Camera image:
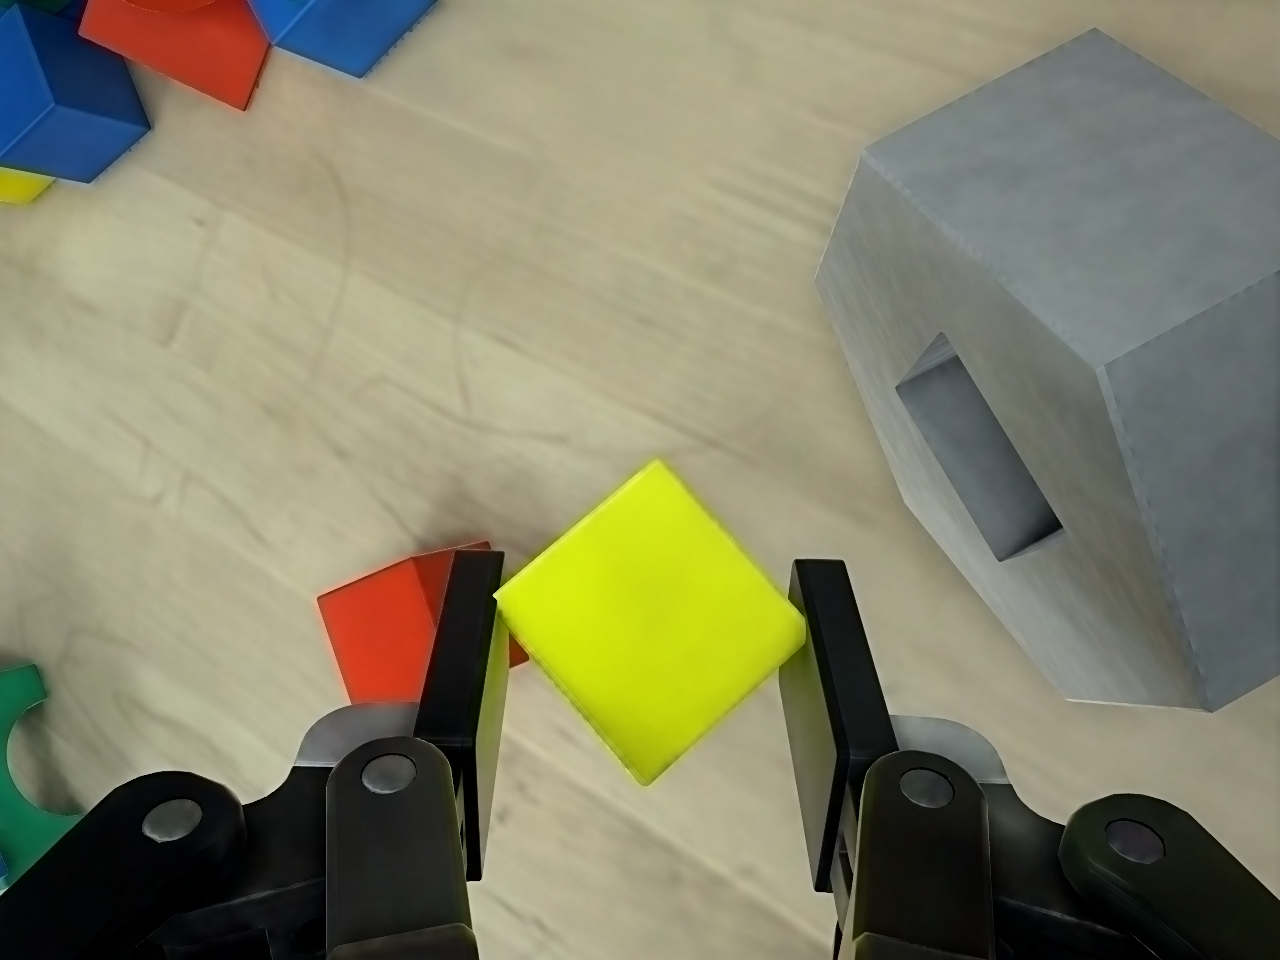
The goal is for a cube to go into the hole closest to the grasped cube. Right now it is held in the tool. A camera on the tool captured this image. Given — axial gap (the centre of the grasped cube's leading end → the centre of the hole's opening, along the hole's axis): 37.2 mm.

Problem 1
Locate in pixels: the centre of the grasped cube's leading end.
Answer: [724, 561]

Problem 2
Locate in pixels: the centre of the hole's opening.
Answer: [972, 455]

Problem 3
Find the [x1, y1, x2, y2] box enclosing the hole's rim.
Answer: [894, 329, 1071, 562]

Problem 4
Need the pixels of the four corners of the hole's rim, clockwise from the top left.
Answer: [942, 329], [1071, 539], [998, 562], [894, 388]

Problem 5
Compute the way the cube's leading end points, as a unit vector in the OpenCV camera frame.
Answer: [0.75, -0.63, 0.19]

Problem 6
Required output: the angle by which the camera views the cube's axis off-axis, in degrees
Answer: 79

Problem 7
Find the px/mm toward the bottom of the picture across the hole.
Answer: 7.3

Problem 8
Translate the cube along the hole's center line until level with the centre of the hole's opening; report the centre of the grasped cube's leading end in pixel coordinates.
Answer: [956, 436]

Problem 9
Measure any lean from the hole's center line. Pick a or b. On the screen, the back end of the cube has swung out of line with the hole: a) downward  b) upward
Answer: a

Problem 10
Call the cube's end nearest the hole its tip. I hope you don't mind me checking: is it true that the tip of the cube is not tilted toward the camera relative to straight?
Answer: Yes

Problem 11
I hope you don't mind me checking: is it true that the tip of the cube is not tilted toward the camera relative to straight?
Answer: Yes

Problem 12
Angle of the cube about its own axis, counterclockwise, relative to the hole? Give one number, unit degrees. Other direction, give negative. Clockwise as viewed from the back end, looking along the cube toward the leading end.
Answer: 2

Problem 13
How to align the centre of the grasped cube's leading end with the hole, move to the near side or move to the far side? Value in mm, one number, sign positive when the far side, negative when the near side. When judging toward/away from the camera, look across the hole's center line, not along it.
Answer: -2
